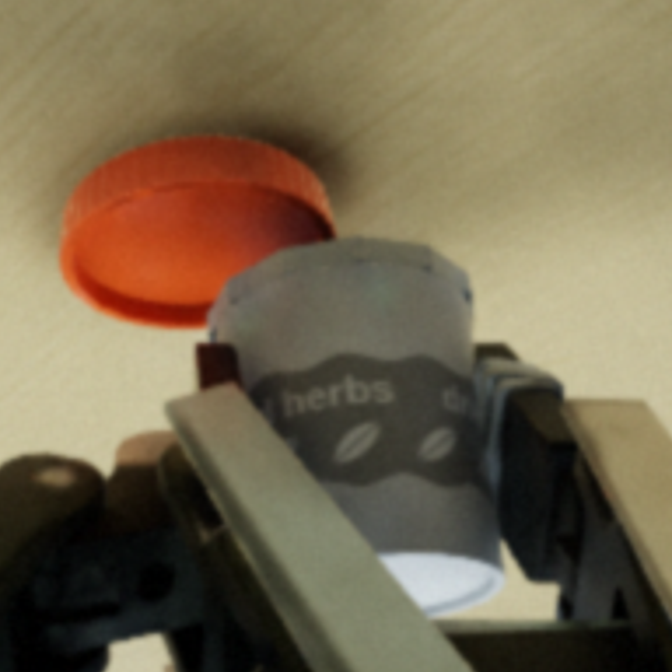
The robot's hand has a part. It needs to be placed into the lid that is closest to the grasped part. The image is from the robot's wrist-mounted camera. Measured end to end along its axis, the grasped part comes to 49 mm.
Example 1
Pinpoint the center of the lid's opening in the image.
[197, 262]

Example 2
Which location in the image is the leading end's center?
[337, 311]

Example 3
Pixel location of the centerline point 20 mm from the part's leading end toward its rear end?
[352, 414]

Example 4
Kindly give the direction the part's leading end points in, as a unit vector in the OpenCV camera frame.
[0.00, -0.84, 0.54]

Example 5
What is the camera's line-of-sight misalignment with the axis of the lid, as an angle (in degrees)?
57°

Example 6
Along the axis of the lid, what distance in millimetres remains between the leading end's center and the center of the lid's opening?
14 mm

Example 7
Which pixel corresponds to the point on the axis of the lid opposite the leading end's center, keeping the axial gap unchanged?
[202, 328]

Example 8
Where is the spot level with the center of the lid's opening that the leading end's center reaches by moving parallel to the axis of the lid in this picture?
[327, 245]

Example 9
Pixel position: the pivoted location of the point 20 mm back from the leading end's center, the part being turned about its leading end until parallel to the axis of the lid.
[353, 416]

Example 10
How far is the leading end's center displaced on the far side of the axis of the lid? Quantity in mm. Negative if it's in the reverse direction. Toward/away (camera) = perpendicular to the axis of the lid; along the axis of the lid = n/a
-1

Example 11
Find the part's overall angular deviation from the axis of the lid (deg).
2°
